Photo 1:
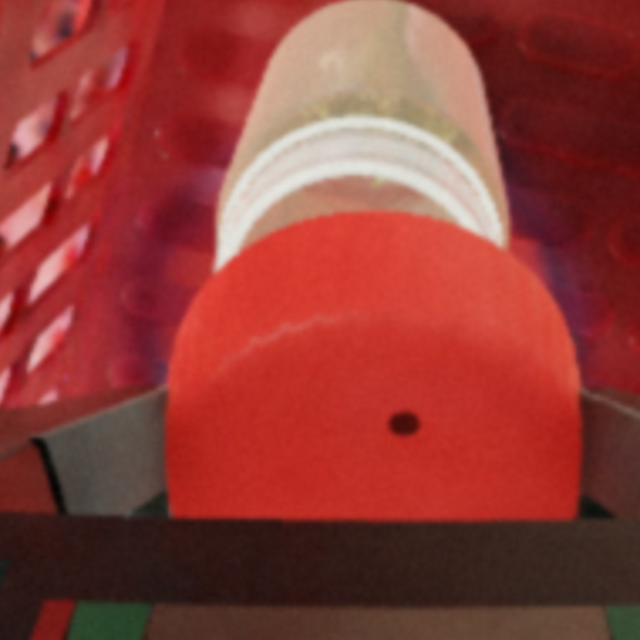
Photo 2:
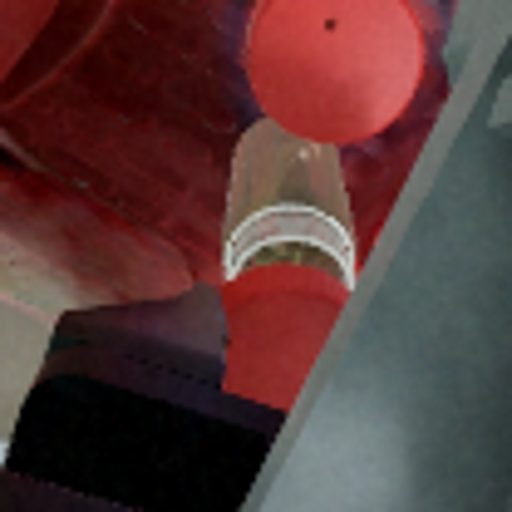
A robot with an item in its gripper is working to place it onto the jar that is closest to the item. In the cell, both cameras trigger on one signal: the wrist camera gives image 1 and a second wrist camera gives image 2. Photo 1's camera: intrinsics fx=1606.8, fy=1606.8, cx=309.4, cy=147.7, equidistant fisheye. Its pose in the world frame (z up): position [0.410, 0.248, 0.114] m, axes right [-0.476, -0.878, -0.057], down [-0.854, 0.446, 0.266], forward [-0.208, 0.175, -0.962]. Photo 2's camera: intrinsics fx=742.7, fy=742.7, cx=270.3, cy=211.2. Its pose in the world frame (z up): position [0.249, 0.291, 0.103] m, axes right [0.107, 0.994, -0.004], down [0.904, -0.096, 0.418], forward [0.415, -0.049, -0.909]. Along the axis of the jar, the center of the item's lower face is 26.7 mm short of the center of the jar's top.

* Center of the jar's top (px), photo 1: (356, 298)
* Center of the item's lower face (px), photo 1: (373, 386)
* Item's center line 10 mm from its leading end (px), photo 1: (373, 444)
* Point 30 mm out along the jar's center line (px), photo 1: (348, 401)
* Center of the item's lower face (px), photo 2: (282, 350)
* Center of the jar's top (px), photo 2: (290, 293)
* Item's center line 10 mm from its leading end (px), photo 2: (285, 368)
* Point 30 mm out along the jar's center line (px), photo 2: (293, 361)
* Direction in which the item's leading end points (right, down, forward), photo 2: [-0.06, -0.23, 0.97]
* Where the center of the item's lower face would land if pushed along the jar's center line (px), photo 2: (281, 291)
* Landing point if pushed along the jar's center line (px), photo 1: (378, 296)
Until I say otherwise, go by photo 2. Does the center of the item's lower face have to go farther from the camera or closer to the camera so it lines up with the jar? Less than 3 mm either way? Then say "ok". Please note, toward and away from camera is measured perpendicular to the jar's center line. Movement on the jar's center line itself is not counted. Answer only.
ok
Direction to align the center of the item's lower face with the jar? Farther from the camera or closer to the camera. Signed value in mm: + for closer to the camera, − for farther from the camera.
-0.7
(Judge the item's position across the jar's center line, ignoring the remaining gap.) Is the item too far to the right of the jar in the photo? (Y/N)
N
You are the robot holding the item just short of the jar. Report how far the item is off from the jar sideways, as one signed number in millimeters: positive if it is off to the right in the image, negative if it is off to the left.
-2.5 mm
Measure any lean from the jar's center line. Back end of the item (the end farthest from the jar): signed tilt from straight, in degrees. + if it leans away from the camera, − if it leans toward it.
-11°
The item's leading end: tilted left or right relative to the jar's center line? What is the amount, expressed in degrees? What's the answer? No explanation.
4 degrees left
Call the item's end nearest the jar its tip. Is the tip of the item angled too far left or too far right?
Too far left
